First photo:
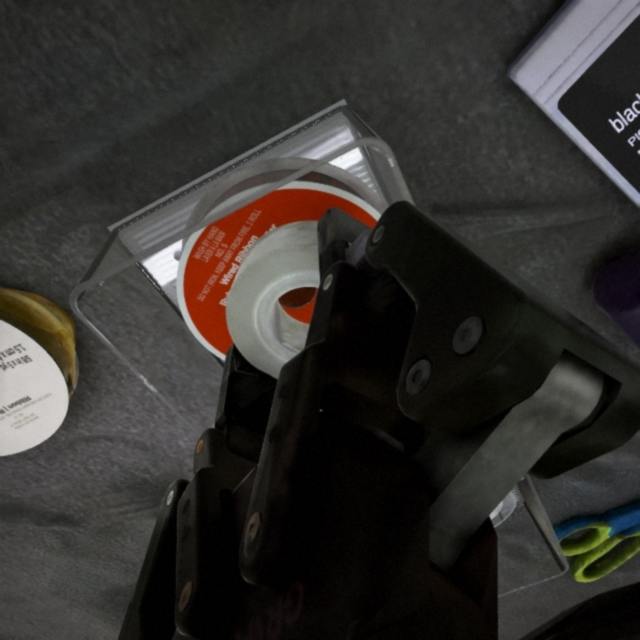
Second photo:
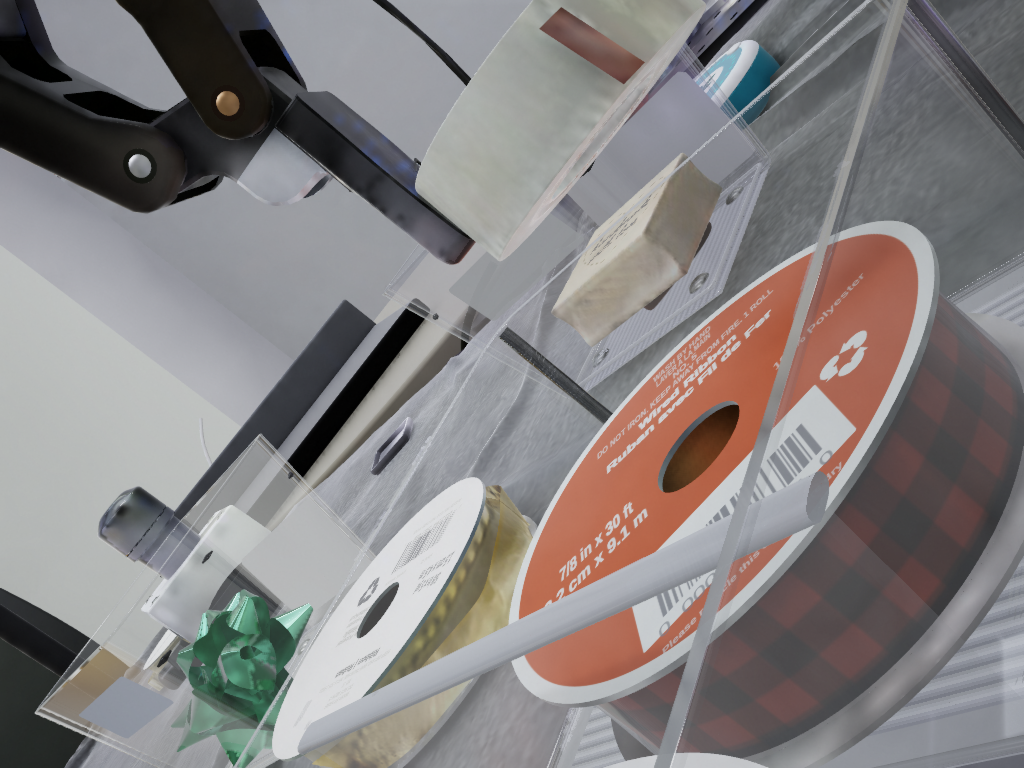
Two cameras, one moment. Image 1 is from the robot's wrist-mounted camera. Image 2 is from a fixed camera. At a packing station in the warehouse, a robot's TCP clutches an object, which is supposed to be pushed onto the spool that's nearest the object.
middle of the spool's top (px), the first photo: (294, 290)
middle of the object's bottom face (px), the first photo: (320, 293)
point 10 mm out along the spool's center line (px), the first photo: (296, 304)
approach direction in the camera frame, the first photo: [-0.12, -0.60, 0.79]
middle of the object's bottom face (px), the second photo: (602, 136)
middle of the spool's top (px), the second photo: (696, 445)
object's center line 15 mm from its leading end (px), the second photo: (532, 77)
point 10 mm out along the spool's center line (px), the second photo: (653, 409)
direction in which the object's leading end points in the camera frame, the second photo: [0.77, 0.64, 0.02]
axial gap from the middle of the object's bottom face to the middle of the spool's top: 46 mm
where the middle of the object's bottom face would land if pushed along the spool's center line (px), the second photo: (799, 311)
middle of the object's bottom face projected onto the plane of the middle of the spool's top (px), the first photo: (307, 230)
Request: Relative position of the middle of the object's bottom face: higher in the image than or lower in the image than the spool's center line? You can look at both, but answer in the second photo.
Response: higher
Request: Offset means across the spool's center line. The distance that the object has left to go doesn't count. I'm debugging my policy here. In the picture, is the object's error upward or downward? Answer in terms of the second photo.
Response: Upward
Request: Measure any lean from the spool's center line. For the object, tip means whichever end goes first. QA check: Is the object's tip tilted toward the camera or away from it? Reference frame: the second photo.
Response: The tip is tilted 10° toward the camera.
